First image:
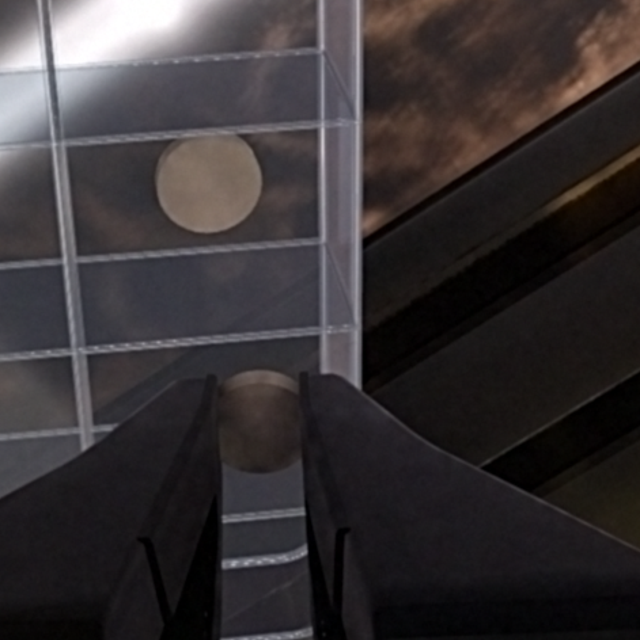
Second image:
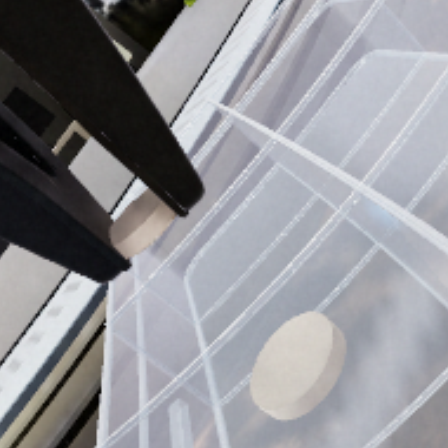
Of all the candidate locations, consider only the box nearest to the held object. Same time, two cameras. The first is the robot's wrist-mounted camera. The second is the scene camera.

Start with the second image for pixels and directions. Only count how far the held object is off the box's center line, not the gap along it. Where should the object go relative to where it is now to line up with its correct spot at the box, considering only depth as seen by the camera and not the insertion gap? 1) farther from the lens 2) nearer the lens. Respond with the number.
1
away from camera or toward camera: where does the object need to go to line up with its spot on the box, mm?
away from camera, 2.8 mm
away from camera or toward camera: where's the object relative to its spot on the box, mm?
toward camera, 2.8 mm
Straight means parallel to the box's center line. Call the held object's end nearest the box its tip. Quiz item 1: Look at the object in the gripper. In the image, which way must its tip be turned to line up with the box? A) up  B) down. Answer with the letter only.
A
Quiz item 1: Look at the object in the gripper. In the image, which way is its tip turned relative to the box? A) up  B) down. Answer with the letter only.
B
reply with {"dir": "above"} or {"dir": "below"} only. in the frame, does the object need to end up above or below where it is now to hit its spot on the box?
{"dir": "above"}
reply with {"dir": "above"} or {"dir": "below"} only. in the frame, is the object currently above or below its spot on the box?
{"dir": "below"}
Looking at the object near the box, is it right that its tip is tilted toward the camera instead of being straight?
No
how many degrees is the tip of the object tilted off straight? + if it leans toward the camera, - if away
-1.9°
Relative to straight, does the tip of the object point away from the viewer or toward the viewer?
away
